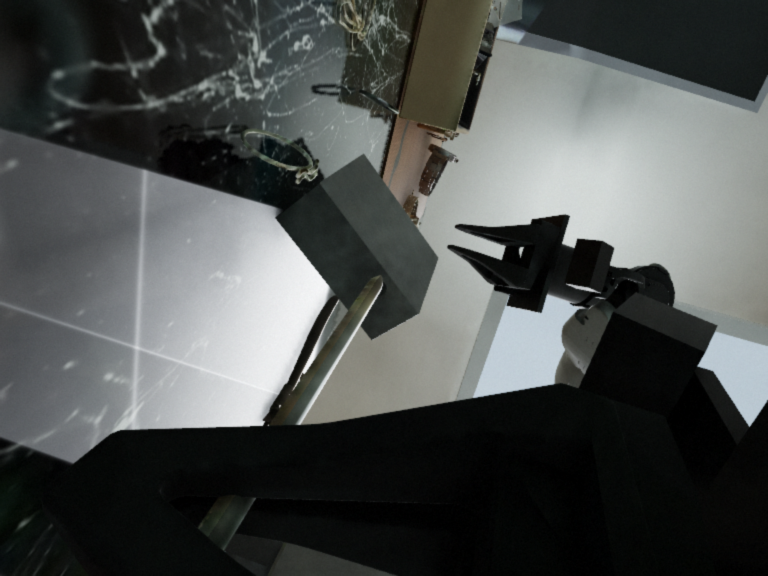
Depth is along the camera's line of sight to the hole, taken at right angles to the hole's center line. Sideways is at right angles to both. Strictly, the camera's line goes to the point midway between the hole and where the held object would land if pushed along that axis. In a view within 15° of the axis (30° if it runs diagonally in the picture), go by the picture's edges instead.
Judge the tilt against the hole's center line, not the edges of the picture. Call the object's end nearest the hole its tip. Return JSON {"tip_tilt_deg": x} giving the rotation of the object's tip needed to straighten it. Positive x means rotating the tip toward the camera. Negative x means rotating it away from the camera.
{"tip_tilt_deg": 3}
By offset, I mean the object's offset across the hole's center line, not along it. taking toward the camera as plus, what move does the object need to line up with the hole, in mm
-7 mm
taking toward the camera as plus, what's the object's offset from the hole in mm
+7 mm
